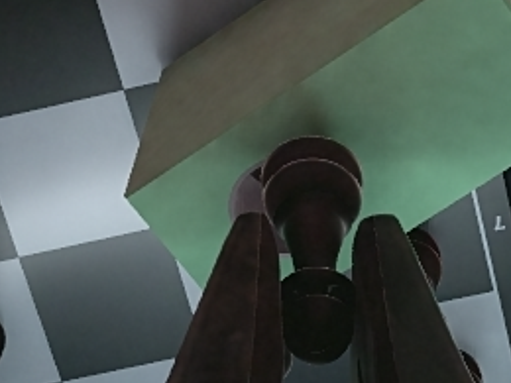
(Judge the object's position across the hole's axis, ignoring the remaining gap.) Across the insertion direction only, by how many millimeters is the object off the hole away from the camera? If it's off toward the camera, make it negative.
-9 mm
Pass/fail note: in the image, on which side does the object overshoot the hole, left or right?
Right
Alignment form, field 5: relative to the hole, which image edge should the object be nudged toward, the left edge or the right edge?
Left edge
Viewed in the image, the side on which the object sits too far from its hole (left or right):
Right
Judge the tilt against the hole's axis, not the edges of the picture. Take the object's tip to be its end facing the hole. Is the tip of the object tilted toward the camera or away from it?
toward
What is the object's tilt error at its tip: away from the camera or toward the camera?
The tip is off by 12° toward the camera.
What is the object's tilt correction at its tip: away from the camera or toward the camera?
The tip needs 12° away from the camera.
